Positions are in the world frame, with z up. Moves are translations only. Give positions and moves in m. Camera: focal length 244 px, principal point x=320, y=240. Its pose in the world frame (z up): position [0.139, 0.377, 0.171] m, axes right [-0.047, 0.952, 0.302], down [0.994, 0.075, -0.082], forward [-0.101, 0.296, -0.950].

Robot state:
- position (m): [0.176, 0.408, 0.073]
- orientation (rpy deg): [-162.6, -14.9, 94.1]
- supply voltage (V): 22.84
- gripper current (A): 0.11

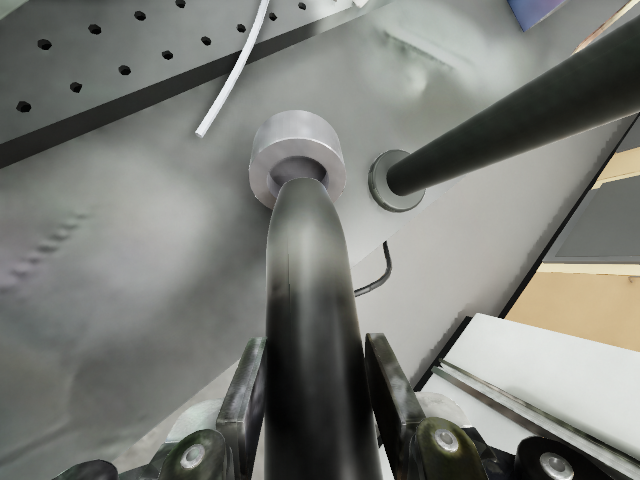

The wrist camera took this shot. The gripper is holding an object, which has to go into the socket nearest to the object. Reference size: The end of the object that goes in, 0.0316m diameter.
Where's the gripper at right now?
[0.176, 0.408, 0.073]

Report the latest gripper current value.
0.11 A

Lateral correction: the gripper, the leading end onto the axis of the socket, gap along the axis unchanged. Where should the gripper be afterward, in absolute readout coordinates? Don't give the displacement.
[0.174, 0.405, 0.075]
